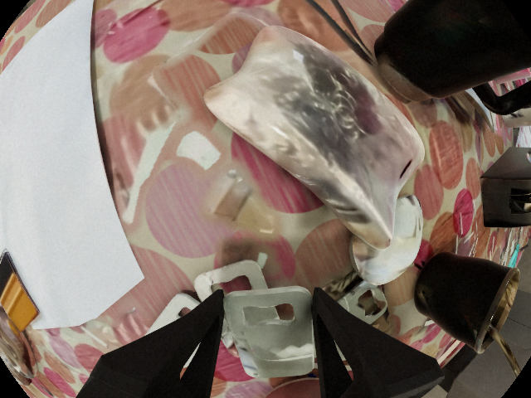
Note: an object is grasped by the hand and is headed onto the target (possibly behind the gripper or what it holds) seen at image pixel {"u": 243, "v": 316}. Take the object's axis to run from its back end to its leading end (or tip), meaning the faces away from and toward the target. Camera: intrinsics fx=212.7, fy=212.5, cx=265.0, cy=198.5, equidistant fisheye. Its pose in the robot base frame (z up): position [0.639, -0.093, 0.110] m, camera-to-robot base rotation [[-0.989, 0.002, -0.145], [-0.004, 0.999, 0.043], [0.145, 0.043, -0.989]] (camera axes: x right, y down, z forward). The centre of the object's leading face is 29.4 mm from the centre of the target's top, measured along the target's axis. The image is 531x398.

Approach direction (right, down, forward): [-0.14, -0.04, 0.99]

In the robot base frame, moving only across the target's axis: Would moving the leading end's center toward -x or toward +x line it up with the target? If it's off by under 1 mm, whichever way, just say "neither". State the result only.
+x
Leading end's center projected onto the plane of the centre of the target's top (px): (266, 315)

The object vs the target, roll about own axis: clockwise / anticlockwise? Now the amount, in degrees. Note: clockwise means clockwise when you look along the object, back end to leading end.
10° clockwise

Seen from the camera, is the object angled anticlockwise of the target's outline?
No
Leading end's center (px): (273, 339)

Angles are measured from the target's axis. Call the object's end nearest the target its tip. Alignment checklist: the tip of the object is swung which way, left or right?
right

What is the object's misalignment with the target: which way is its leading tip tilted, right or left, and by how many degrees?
Right, 12 degrees

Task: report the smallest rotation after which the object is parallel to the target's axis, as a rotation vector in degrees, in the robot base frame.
[8, -11, 0]
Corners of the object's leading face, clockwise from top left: (219, 290), (310, 282), (313, 369), (247, 374)

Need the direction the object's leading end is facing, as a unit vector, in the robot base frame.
[-0.18, -0.14, -0.97]

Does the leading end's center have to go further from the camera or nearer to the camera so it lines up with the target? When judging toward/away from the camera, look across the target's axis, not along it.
Nearer

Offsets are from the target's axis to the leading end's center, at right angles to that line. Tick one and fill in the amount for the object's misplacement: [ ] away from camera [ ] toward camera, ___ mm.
Away from camera, 2.3 mm

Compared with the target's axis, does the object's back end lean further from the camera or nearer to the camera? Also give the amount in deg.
7° further

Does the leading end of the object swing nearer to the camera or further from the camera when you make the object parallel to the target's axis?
Further
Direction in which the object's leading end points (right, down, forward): [0.04, -0.18, 0.98]

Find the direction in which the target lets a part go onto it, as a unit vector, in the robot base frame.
[0.00, 0.00, -1.00]

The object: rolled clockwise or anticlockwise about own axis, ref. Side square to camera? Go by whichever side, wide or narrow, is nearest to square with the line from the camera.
Anticlockwise
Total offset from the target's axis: 17.3 mm
